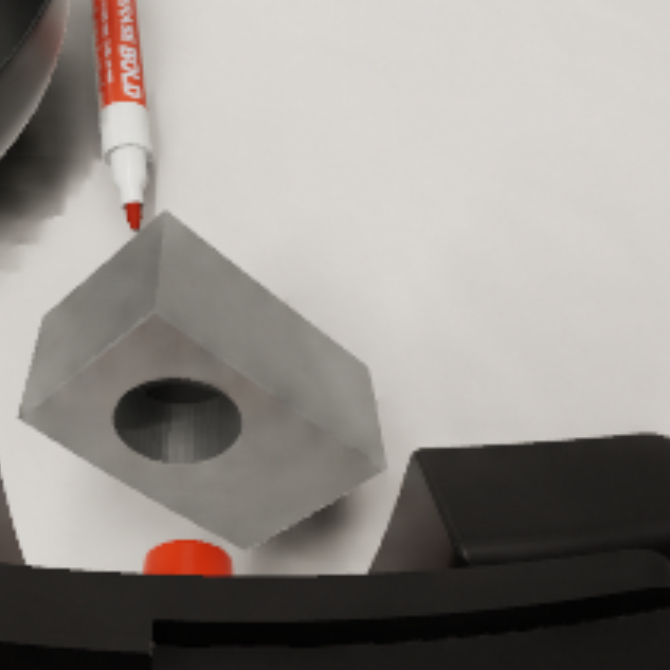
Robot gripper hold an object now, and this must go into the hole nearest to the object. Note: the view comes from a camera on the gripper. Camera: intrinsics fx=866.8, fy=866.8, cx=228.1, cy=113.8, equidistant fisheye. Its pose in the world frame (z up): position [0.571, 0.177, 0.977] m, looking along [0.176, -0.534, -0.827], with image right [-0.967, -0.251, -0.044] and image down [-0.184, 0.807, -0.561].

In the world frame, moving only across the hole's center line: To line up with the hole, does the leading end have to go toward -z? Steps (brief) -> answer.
Move to the right ≈ -3.3 mm, along [-0.97, -0.22, -0.10]
Move further from the camera ≈ -16.1 mm, along [-0.02, 0.49, -0.87]
z: -3.3 × -0.1 + -16.1 × -0.87 = 14.3 mm
Answer: no
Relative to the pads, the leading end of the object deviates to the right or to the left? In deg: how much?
Hard to tell from this view: probably between 11° left and 47° right. A closer look or another angle would help.
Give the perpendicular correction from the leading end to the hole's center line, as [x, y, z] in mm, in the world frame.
[3.6, -7.2, 14.4]
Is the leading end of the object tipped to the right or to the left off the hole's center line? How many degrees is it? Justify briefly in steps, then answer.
Leading end at [188, 563]
10 mm back along its center line: [186, 607]
If it were straight, that would be at [187, 607]
The difference has a component of 0.0 px to the left
At about 5.57 px/mm, that's 0.0 / 5.57 = 0.0 mm
Its tail end leans asin(0.0 / 10) = 0° that way
Answer: 0°
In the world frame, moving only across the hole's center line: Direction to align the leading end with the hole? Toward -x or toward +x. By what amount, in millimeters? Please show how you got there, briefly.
Move to the right ≈ -3.3 mm, along [-0.97, -0.22, -0.10]
Move further from the camera ≈ -16.1 mm, along [-0.02, 0.49, -0.87]
x: -3.3 × -0.97 + -16.1 × -0.02 = 3.5 mm
Answer: +x, 3.5 mm
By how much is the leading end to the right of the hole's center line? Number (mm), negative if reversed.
3.3
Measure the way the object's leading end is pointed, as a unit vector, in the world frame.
[0.24, -0.85, -0.48]
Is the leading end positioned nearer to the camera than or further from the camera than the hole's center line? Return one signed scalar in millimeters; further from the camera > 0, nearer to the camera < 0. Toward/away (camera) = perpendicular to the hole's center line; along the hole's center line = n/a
16.1
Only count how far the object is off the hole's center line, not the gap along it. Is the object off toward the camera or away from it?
away
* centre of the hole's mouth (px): [177, 423]
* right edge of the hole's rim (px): [241, 426]
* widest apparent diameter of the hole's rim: 129 px
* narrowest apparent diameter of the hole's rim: 85 px
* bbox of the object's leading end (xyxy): [143, 538, 233, 585]
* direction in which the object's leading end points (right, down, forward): [0.00, -0.46, 0.89]
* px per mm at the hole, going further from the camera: 3.4
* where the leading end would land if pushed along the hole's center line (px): [191, 475]
